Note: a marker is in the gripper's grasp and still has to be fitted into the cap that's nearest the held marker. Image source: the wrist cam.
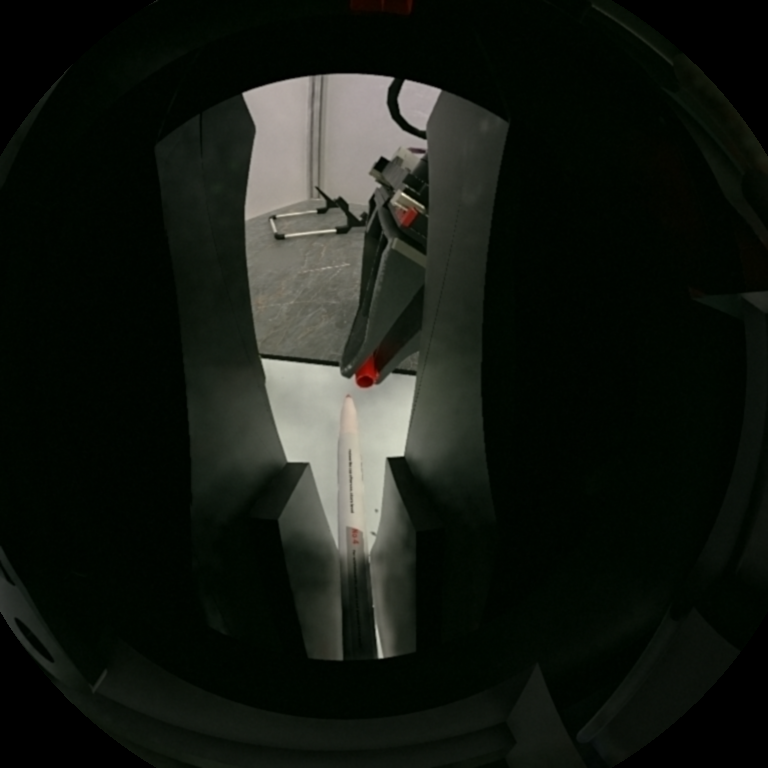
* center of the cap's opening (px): x=365, y=381
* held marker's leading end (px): x=348, y=395
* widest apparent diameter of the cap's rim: 17 px
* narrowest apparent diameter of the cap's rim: 11 px
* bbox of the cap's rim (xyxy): [357, 375, 373, 387]
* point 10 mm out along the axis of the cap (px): x=366, y=395
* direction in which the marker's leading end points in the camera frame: [-0.10, -0.58, 0.81]
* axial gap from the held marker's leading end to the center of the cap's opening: 7 mm
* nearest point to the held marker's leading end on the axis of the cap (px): x=366, y=392
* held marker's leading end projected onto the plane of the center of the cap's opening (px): x=348, y=385
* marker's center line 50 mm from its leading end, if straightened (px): x=351, y=483

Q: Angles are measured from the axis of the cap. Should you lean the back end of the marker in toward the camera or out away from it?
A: away

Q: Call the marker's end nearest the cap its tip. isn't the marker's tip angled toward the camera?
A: no

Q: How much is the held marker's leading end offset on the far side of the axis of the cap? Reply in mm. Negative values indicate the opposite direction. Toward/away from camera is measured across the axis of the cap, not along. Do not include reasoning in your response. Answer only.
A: 2

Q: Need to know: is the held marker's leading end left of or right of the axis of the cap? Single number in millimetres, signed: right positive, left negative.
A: -9

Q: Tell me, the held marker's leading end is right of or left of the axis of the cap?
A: left
